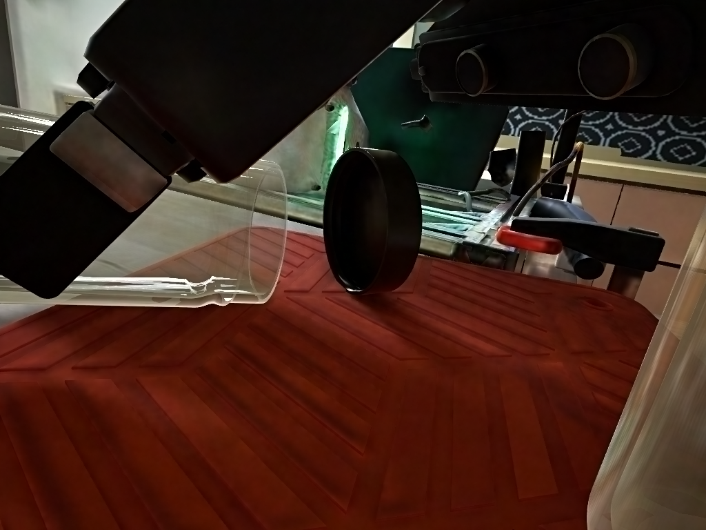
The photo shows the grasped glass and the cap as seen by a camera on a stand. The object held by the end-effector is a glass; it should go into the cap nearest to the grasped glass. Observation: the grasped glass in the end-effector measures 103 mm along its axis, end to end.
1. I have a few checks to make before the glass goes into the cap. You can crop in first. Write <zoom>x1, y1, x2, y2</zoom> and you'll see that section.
<zoom>150, 80, 530, 460</zoom>
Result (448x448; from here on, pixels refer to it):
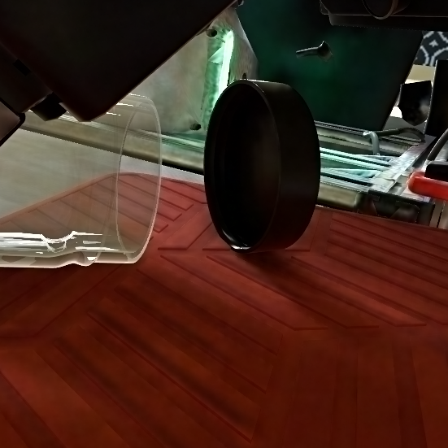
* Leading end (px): (135, 180)
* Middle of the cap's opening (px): (236, 168)
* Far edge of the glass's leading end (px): (116, 179)
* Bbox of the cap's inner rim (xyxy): [204, 83, 279, 249]
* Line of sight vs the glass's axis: 75 degrees
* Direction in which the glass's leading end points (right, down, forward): [0.89, 0.07, 0.46]
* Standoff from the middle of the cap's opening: 29.9 mm
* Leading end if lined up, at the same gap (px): (136, 168)
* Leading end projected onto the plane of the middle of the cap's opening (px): (235, 179)
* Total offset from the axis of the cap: 3.4 mm
